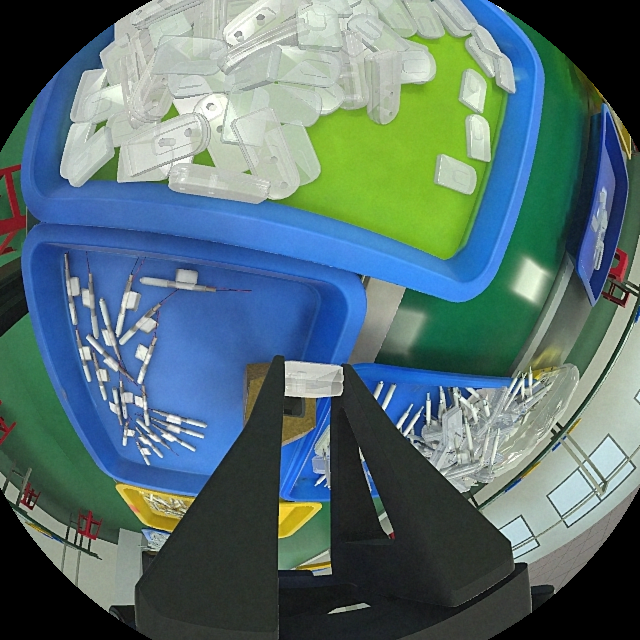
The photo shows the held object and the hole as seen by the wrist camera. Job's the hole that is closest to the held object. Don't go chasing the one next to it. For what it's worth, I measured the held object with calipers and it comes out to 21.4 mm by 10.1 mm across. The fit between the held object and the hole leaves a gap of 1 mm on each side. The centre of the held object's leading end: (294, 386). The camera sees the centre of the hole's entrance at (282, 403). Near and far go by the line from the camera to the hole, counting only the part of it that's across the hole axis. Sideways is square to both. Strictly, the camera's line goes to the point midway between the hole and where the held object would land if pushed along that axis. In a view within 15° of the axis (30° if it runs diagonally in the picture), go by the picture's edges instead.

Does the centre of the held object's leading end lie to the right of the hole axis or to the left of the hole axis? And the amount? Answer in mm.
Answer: Right, 0.6 mm
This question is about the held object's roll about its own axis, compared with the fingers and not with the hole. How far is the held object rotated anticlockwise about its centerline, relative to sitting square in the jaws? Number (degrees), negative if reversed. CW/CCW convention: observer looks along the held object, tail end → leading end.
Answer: 1
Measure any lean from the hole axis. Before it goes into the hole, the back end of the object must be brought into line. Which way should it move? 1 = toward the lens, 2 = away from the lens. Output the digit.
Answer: 2
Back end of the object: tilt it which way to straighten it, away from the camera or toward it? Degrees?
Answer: Away from the camera, 19°
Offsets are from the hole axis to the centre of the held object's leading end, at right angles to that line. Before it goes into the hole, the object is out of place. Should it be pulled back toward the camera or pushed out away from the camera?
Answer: Pulled back
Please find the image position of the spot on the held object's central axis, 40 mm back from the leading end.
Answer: (309, 380)
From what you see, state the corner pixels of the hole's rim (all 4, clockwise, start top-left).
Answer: (263, 391), (302, 396), (301, 416), (261, 411)
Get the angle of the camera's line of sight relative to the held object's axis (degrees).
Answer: 8°
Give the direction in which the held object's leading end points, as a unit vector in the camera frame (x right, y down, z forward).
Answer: [-0.24, 0.32, 0.92]
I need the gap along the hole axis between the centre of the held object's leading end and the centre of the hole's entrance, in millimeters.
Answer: 22.1 mm
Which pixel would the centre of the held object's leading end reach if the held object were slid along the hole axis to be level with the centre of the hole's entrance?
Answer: (285, 400)
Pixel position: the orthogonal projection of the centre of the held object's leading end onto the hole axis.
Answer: (290, 390)
